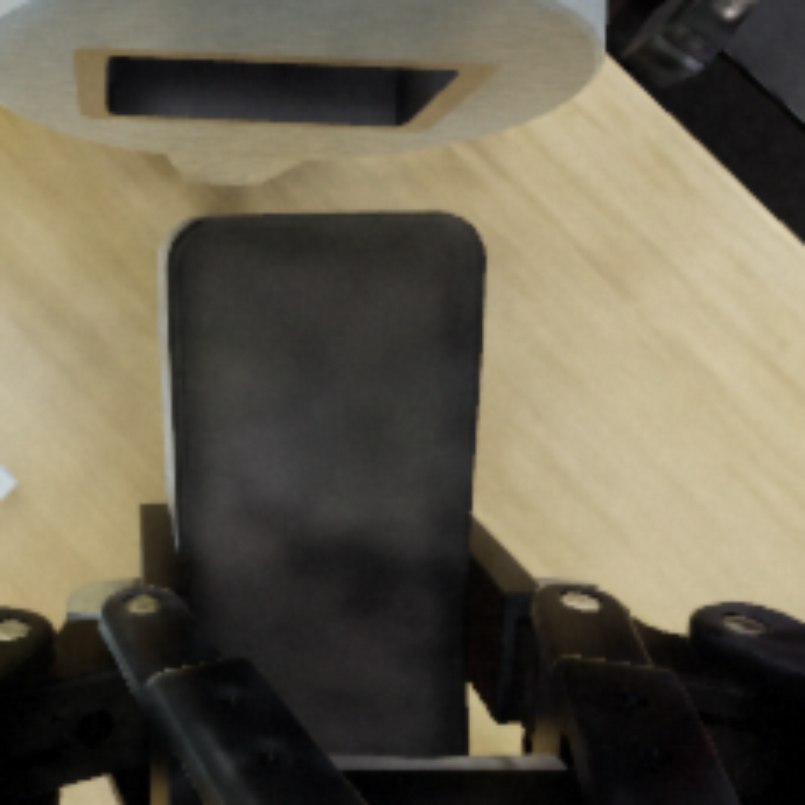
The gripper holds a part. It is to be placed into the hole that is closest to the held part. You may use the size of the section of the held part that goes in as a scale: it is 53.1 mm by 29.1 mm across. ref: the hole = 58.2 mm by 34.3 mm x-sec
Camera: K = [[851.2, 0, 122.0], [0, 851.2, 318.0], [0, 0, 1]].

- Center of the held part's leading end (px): (310, 210)
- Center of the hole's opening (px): (267, 95)
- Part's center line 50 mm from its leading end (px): (309, 490)
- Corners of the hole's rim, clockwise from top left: (100, 55), (469, 70), (401, 127), (107, 115)
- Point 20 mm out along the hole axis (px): (262, 207)
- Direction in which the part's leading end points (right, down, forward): [-0.01, -1.00, -0.09]
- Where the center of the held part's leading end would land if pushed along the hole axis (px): (315, 94)
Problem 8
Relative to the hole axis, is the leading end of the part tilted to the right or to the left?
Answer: Left
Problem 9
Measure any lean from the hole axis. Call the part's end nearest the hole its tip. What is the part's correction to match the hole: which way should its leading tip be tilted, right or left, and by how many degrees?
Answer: Right, 2 degrees
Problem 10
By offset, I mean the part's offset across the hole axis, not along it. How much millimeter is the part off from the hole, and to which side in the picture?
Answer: 8.3 mm to the right
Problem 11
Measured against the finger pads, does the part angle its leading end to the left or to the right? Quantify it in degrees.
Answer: 0°
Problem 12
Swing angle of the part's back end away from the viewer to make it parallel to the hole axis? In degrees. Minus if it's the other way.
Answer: -8
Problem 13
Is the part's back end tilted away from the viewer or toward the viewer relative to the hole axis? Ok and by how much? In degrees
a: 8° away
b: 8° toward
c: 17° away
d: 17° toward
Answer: a
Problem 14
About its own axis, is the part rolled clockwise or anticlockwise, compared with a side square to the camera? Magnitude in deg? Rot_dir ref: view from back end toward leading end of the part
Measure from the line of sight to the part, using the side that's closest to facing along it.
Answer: Clockwise, 11°
